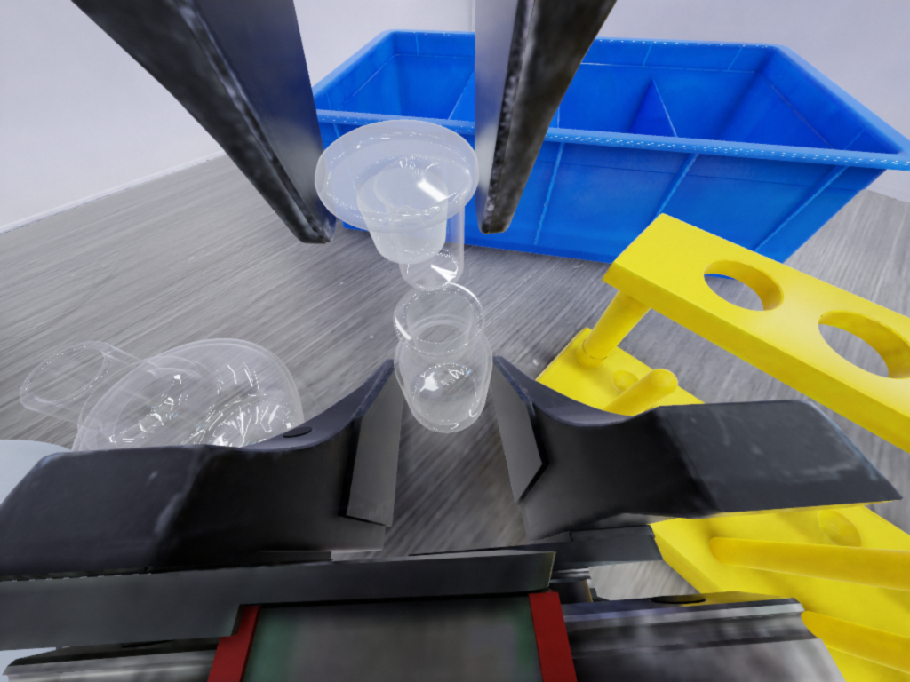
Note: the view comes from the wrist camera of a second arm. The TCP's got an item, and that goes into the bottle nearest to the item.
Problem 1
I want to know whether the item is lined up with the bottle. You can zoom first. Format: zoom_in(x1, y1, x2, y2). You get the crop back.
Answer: zoom_in(240, 90, 570, 420)
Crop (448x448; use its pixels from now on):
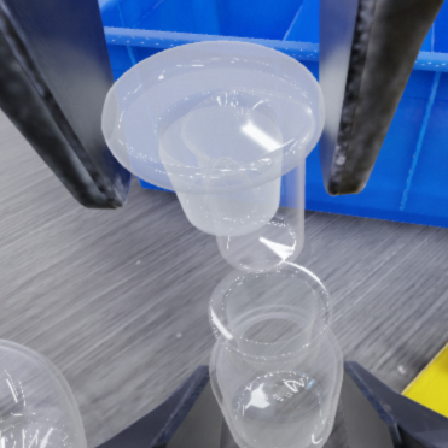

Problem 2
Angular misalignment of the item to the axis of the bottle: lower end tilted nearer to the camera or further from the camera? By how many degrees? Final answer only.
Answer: further, 5 degrees

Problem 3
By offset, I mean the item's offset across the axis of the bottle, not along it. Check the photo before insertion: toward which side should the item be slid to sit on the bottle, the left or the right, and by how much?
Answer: The right, 5.7 mm

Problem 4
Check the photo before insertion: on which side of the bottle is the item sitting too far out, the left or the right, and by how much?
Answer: The left, 5.7 mm
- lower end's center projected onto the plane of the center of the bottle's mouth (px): (245, 277)
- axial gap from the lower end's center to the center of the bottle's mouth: 25.7 mm
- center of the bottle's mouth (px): (270, 304)
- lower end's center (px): (231, 199)

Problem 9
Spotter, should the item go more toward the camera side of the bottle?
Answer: Yes

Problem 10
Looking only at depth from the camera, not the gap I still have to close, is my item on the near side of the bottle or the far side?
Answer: It's on the far side.
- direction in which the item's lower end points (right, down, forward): [0.00, 0.46, 0.89]
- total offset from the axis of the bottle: 12.0 mm
